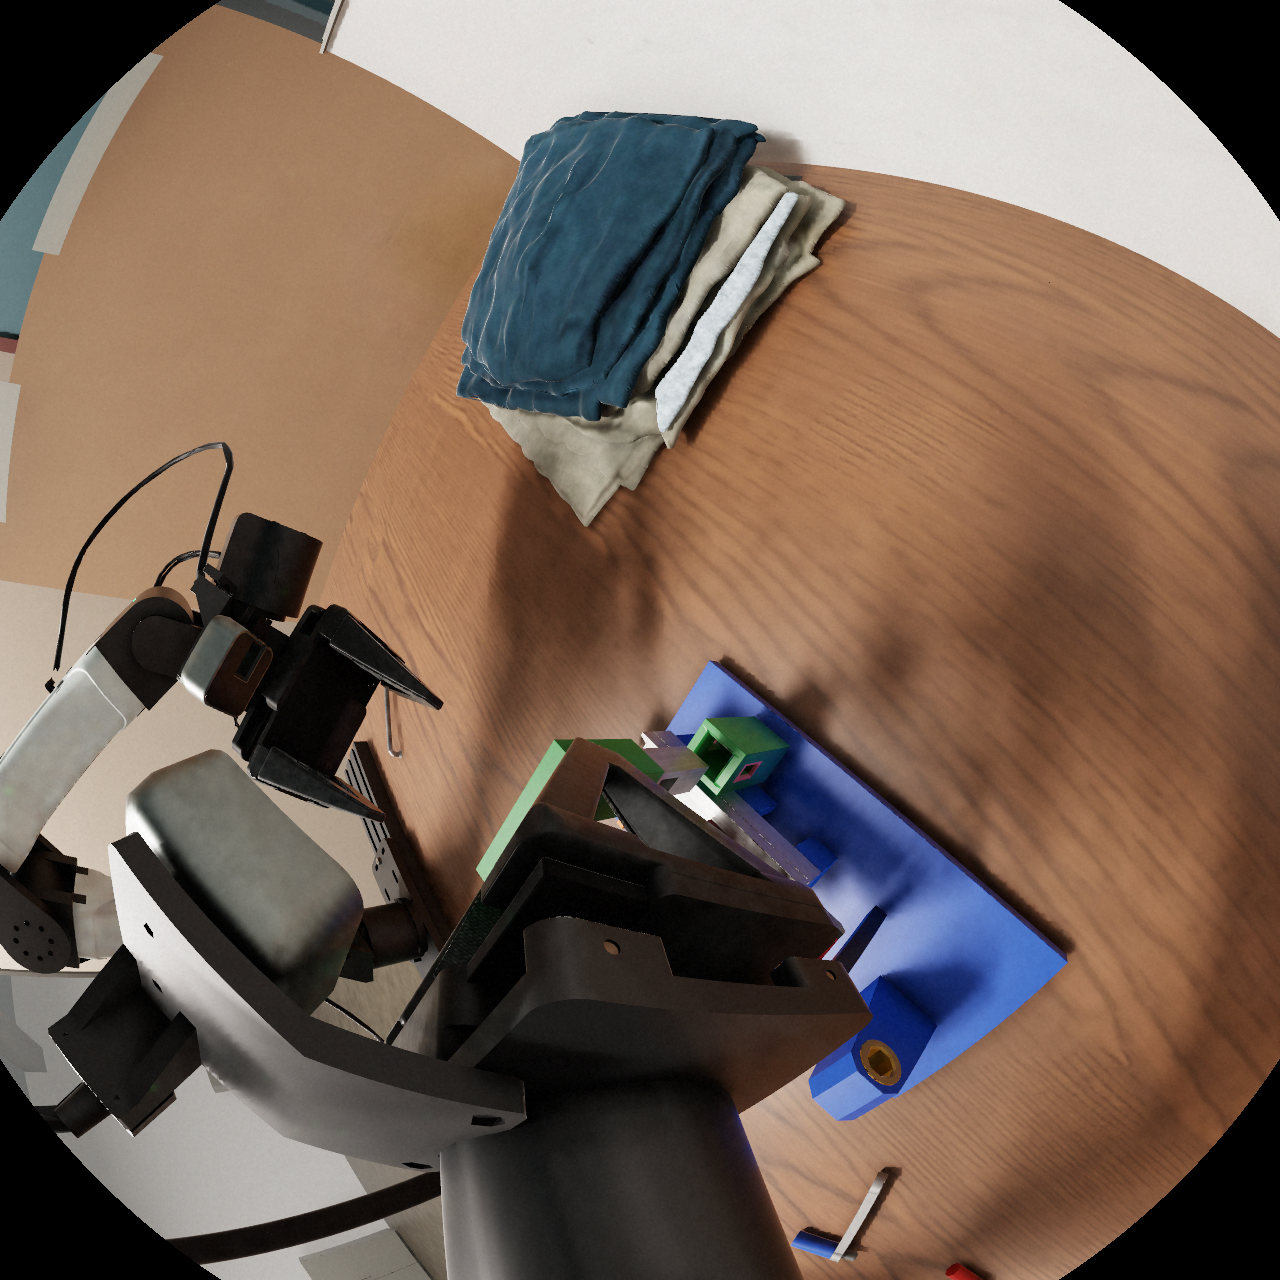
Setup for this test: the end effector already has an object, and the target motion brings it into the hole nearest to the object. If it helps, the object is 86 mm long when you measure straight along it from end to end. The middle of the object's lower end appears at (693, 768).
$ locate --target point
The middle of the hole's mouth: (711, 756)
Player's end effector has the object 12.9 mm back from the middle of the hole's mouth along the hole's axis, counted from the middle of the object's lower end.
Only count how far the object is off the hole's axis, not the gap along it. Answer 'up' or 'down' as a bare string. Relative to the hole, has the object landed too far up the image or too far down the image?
down
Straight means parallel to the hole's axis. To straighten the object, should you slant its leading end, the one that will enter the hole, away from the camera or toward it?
toward
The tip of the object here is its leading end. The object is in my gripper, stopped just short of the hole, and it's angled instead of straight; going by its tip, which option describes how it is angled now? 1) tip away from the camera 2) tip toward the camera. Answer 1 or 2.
1
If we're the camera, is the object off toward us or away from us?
away from us
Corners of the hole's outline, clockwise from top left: (708, 731), (733, 754), (713, 782), (689, 759)
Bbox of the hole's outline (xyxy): [689, 731, 733, 782]
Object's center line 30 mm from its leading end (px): (656, 773)
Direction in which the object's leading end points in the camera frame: [0.55, 0.14, 0.82]
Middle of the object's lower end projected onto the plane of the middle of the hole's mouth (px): (709, 765)
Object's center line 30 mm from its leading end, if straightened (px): (650, 775)
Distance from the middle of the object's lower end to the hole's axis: 4 mm
